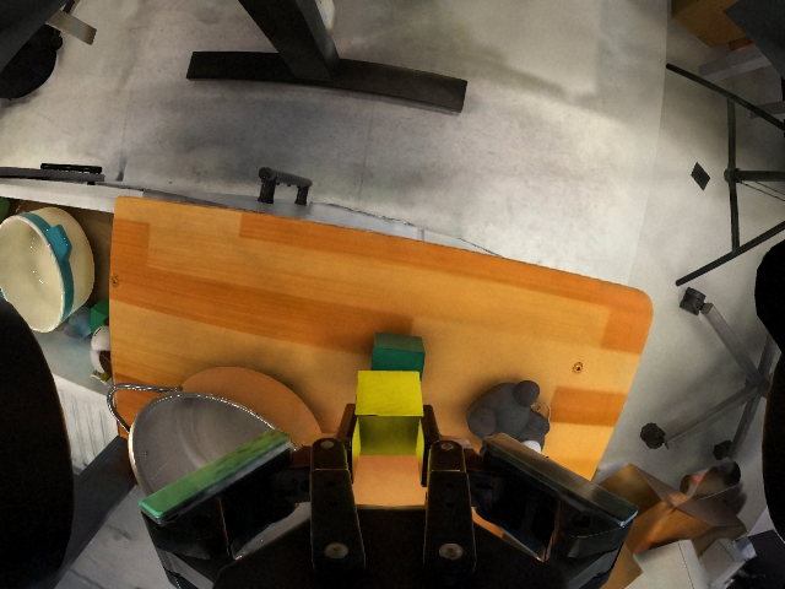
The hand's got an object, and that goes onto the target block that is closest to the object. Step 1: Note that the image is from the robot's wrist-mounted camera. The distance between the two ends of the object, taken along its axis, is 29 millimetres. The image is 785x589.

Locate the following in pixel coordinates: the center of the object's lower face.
x=387, y=392
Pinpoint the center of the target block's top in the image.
x=396, y=374
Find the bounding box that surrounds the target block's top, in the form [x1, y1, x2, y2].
[367, 346, 426, 400]
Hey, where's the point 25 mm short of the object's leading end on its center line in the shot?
x=388, y=430
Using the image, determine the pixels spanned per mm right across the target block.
1.8
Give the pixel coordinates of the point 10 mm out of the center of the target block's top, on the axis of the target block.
x=396, y=381
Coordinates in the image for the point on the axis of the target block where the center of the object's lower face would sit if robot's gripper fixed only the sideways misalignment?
x=396, y=395
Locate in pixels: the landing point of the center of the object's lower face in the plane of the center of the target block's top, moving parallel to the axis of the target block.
x=388, y=371
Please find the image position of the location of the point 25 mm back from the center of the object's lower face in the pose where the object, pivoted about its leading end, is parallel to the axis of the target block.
x=387, y=416
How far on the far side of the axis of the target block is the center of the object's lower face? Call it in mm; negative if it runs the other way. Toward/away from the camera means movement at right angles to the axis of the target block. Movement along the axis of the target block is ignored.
-1.6
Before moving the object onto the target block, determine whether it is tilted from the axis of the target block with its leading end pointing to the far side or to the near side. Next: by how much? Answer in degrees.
near side, 18°
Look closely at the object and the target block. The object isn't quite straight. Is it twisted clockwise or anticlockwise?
anticlockwise
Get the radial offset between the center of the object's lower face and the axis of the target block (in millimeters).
4.7 mm
